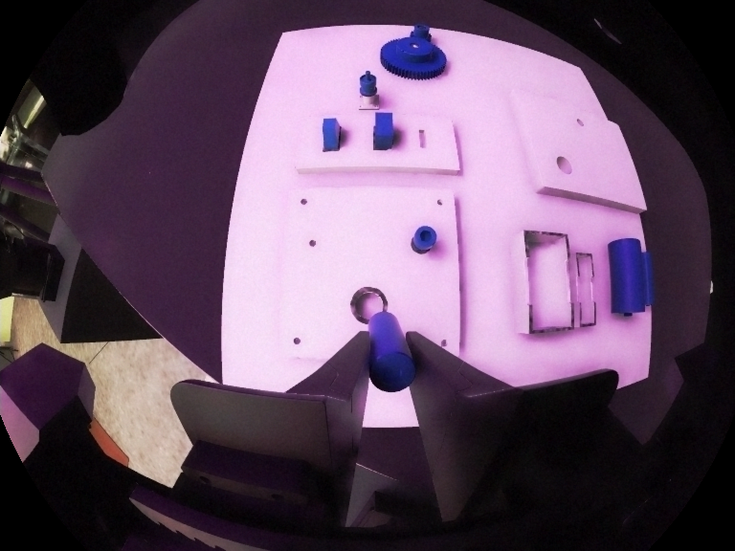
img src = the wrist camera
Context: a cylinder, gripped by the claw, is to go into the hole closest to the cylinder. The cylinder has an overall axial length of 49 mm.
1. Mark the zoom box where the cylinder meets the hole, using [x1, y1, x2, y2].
[320, 270, 440, 390]
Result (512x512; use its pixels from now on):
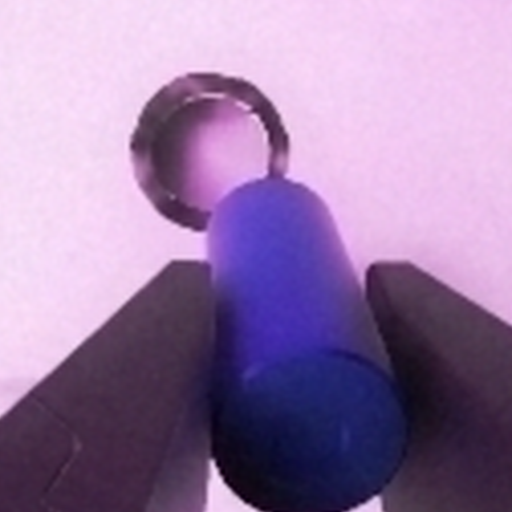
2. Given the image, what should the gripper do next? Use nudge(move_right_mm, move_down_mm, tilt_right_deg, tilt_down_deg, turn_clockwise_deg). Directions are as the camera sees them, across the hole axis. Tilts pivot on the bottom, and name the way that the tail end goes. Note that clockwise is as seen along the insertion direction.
nudge(-7.5, -11.1, -2, -16, 0)
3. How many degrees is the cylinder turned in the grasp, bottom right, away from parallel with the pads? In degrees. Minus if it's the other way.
0
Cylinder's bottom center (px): x=271, y=240
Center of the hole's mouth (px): x=210, y=152
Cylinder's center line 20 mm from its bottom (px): x=283, y=303
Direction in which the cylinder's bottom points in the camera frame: [-0.01, -0.13, 0.99]
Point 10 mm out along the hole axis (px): x=209, y=150
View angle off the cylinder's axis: 19°
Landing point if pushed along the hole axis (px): x=264, y=231
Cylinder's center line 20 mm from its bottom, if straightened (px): x=278, y=250
